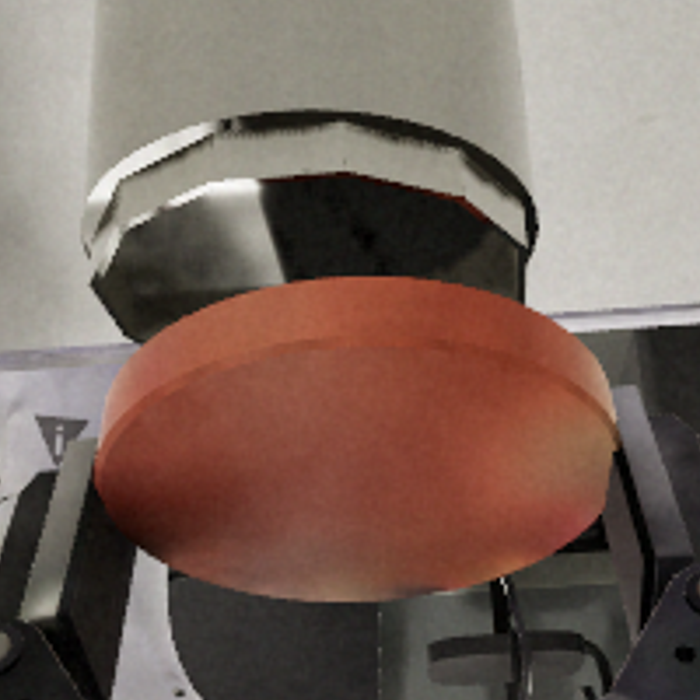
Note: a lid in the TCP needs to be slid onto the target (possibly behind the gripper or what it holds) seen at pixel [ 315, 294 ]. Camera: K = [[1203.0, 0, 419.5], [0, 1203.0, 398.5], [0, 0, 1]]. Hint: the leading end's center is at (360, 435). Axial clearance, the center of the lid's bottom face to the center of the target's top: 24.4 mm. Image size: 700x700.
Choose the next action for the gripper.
Tilt the lid's rear end 10° farther from the camera, pivoting on its leading end. Shift the lid 6.4 mm left. Then guide it straight on.

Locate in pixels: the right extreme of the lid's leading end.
(608, 428)

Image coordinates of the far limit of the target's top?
(320, 382)

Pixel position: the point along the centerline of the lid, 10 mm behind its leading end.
(363, 493)

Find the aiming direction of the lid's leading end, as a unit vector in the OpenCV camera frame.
[-0.06, -0.83, 0.55]

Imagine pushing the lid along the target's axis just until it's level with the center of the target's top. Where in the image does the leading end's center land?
(355, 293)

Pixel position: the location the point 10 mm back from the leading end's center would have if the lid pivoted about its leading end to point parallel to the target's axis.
(363, 498)
